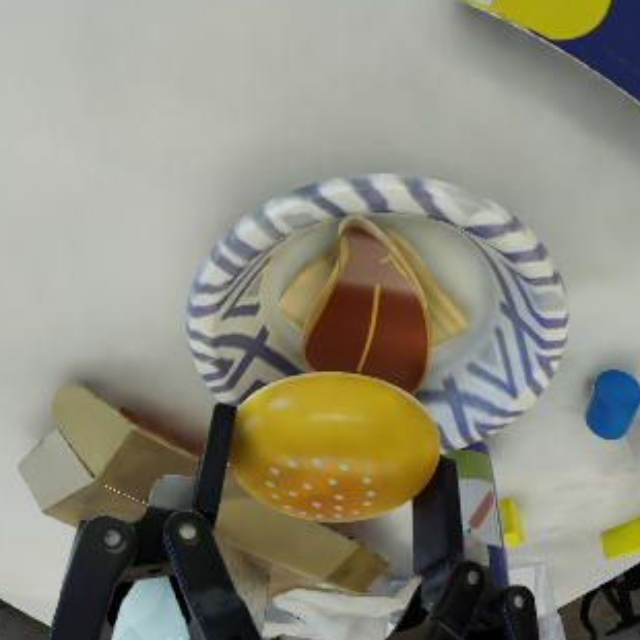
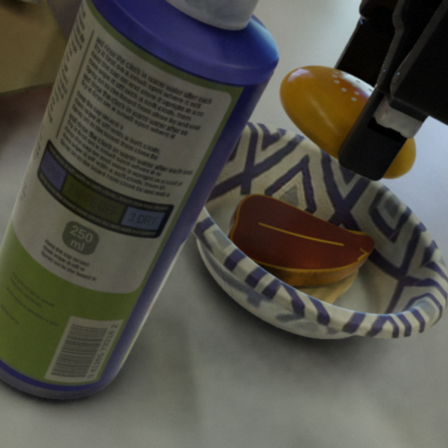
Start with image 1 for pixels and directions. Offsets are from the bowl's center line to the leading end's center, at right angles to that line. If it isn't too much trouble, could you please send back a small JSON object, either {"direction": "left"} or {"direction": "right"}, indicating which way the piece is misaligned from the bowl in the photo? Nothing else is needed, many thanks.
{"direction": "left"}
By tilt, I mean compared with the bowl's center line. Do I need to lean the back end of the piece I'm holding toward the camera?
No.
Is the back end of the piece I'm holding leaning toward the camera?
Yes.
